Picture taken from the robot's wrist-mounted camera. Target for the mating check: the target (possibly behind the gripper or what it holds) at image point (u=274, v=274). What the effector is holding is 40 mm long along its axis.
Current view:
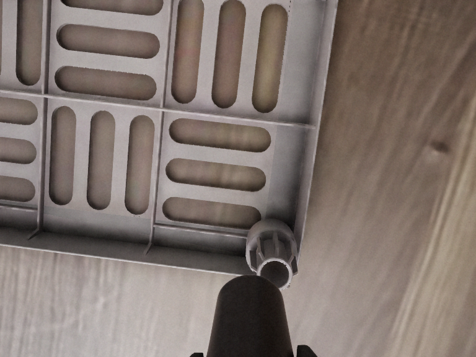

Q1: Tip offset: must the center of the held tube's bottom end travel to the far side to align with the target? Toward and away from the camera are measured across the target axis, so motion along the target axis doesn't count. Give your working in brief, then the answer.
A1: Leading end at [250, 300], target at [274, 274]
Gap along the axis ≈ 18.8 mm
Pushed straight on, it lands at [250, 277]
Its miss has a component of 1.8 px to the far side
Scale that way ≈ 2.41 px/mm
Offset = 1.8 / 2.41 = 0.7 mm
Final answer: No
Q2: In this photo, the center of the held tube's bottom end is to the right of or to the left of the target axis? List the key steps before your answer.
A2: Leading end at [250, 300], target at [274, 274]
Gap along the axis ≈ 18.8 mm
Pushed straight on, it lands at [250, 277]
Its miss has a component of 24.2 px left
Scale that way ≈ 2.53 px/mm
Offset = 24.2 / 2.53 = 9.6 mm
Final answer: Left
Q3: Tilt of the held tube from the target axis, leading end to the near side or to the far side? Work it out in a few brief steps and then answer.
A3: Leading end at [250, 300]
20 mm back along its center line: [250, 345]
If it were straight, that would be at [249, 332]
The difference has a component of 14.1 px to the far side
At about 3.18 px/mm, that's 14.1 / 3.18 = 4.4 mm
Its tail end leans asin(4.4 / 20) = 13° that way, so its leading end points to the near side
Final answer: Near side
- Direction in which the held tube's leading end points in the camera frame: [0.03, -0.36, 0.93]
